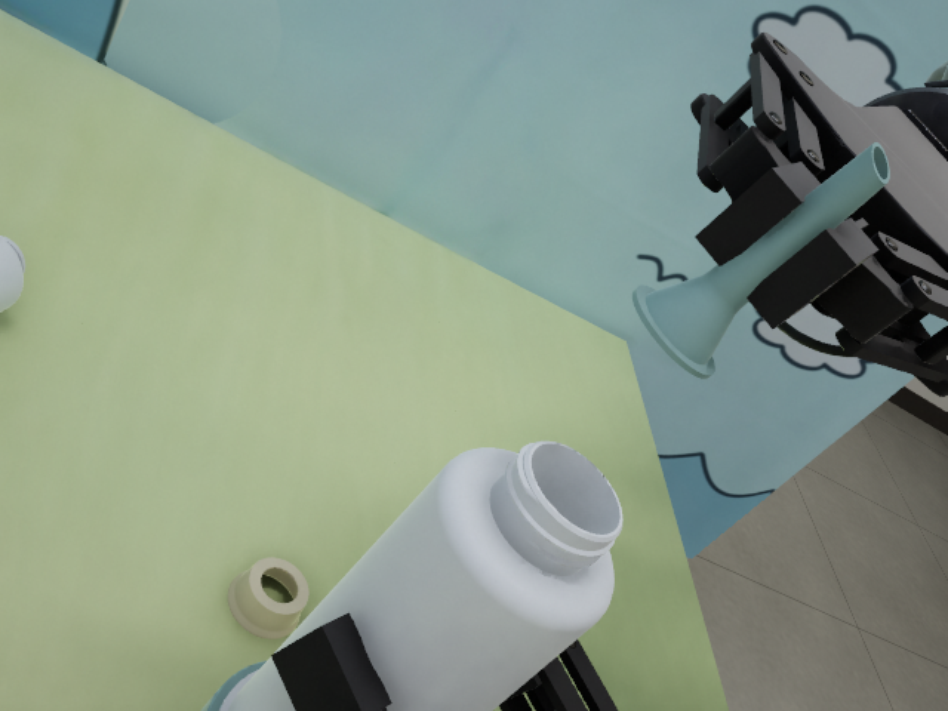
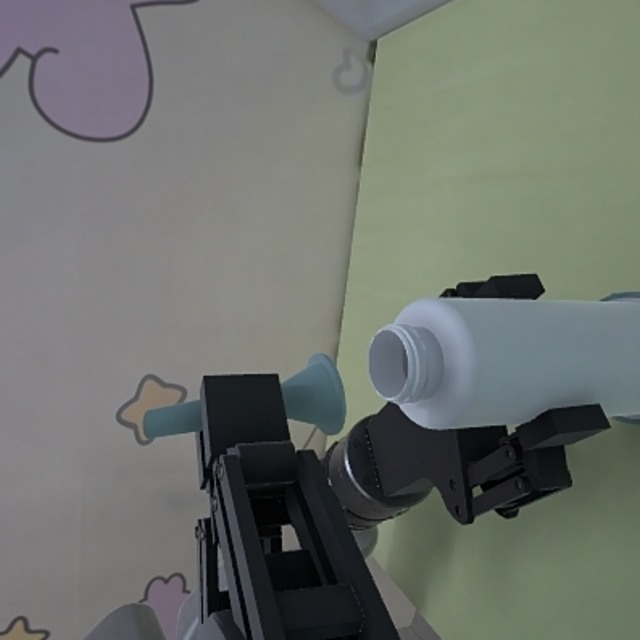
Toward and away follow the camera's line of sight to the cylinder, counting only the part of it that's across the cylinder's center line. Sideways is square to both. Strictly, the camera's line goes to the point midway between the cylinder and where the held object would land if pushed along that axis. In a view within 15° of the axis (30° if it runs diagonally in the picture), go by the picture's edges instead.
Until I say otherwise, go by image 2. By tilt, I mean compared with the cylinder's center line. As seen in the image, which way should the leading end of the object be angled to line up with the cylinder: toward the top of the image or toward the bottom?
bottom
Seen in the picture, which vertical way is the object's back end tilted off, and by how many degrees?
Down, 7°
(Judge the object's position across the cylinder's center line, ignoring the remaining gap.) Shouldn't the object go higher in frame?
Yes
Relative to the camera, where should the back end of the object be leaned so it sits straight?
Toward the camera
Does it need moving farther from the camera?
Yes.
